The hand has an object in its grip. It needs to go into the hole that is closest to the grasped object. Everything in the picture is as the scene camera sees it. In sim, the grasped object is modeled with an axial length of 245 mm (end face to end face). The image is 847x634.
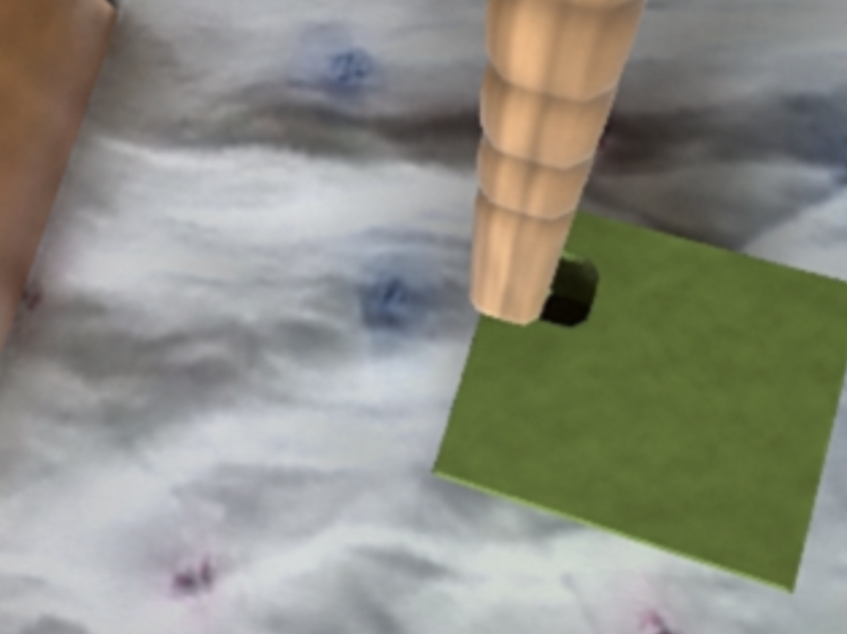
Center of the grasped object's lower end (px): (510, 285)
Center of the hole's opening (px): (558, 287)
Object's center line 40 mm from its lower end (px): (549, 95)
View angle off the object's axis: 16.3°
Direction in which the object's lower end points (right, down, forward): [0.04, 0.33, 0.94]

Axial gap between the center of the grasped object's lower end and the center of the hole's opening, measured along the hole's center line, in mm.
Hard to tell when looking along the axis: probably 8 to 20 mm. A look from the side would help.
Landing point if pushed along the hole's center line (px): (518, 310)

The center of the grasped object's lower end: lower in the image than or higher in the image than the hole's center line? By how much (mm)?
Lower, 2.4 mm

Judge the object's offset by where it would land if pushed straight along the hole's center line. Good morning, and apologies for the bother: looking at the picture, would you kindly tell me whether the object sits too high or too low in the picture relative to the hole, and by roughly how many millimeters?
Too low, by 2.4 mm

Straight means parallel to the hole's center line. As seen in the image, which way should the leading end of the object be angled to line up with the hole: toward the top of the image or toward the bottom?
top
